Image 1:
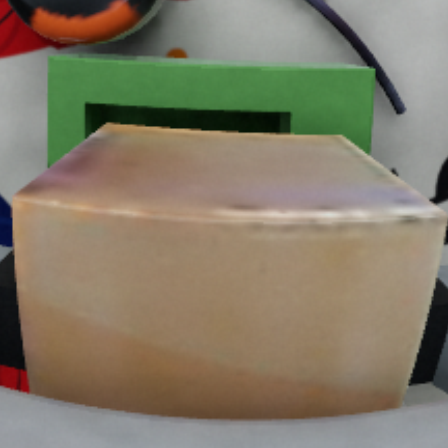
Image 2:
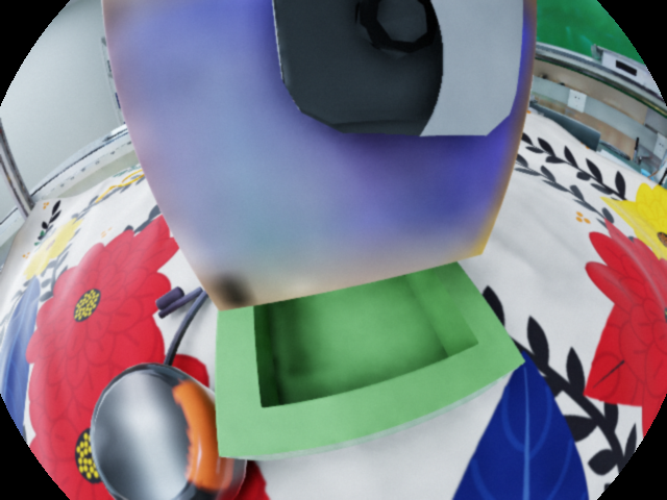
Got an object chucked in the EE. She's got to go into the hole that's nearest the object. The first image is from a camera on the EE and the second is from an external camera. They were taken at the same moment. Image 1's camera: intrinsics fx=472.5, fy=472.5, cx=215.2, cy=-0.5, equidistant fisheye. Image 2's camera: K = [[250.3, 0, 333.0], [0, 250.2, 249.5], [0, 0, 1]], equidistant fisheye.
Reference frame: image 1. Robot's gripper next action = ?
Move the object 10.0 mm to the left. Then slide it straight in.
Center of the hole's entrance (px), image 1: (184, 207)
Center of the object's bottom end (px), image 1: (218, 241)
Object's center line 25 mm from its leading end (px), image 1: (218, 289)
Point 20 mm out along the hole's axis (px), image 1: (180, 232)
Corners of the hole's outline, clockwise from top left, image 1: (84, 102), (291, 111), (278, 294), (87, 284)
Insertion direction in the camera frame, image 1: [-0.01, 0.08, 1.00]
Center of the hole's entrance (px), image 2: (348, 292)
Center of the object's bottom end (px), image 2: (333, 205)
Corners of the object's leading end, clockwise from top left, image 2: (240, 180), (389, 157), (482, 255), (218, 312)
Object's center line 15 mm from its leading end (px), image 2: (329, 155)
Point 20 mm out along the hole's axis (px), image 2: (346, 245)
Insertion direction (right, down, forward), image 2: [0.07, 0.74, 0.67]
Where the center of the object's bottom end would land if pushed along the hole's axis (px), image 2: (338, 271)
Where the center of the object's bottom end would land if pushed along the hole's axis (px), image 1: (216, 206)
